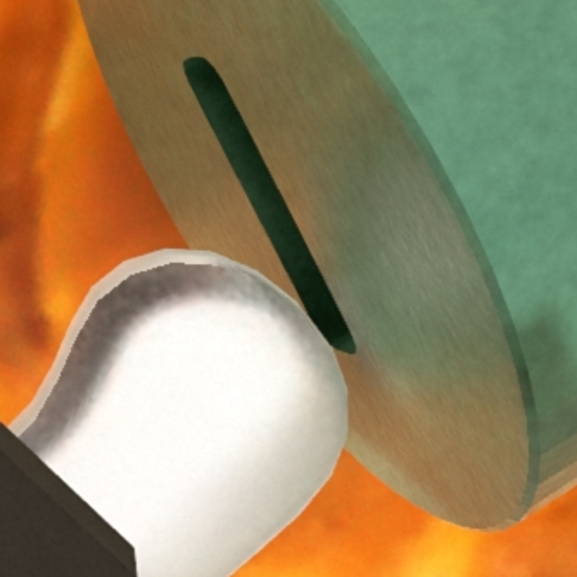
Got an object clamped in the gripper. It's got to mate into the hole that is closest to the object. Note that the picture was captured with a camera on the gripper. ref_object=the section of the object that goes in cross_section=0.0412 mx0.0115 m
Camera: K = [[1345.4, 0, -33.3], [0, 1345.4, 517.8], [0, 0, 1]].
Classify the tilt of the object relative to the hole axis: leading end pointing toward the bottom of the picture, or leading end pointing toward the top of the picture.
up
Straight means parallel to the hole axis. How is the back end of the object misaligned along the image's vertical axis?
Tilted down
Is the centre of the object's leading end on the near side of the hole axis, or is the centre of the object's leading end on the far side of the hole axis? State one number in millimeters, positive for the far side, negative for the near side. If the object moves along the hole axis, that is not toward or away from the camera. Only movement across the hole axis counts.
1.7
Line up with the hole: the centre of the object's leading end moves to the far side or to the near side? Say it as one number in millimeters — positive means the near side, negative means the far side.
1.7
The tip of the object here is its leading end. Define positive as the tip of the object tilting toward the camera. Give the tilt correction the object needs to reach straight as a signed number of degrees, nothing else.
-14.6
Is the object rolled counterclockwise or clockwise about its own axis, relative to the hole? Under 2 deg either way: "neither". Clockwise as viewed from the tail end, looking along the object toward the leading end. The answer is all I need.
neither
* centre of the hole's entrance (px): (271, 210)
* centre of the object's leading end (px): (308, 315)
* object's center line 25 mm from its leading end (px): (152, 441)
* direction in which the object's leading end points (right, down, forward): [0.74, -0.62, -0.26]
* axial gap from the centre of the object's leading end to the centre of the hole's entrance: 2.7 mm
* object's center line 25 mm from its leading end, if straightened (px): (140, 424)
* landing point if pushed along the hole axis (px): (325, 304)
